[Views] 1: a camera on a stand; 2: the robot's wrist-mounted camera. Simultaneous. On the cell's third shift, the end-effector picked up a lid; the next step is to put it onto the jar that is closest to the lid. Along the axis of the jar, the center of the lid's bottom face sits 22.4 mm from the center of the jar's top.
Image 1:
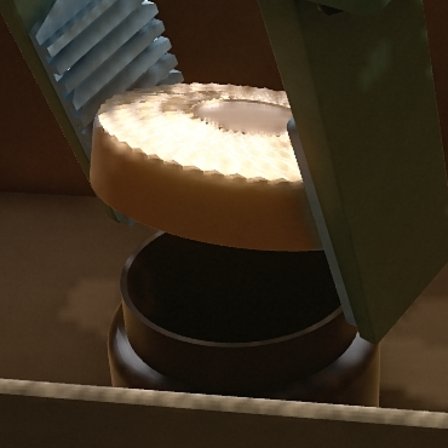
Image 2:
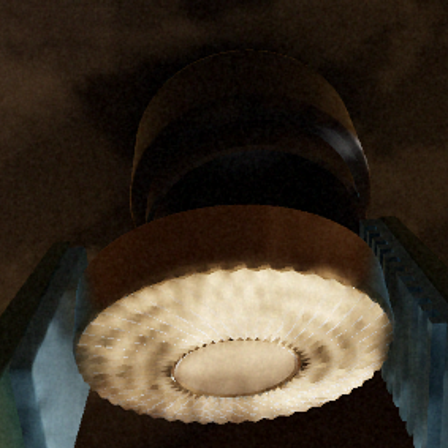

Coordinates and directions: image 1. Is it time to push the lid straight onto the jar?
No. Swing the lid's tail end 10 degrees left and 11 degrees to the near side, pivoting on its leading end. Shift the lid 2 mm left and 7 mm to the far side. Then slide it straight on.
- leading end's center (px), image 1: [244, 191]
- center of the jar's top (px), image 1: [240, 273]
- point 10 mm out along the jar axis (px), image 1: [237, 229]
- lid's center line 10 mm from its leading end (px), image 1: [251, 137]
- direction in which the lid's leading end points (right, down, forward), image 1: [-0.11, 0.90, 0.41]
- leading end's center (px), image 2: [230, 302]
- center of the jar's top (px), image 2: [255, 241]
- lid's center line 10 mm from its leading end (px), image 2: [234, 350]
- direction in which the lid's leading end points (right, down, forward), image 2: [-0.06, -0.80, 0.60]
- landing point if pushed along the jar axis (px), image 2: [225, 228]
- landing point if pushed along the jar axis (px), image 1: [249, 294]
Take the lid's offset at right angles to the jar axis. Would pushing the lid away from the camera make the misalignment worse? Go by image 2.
No
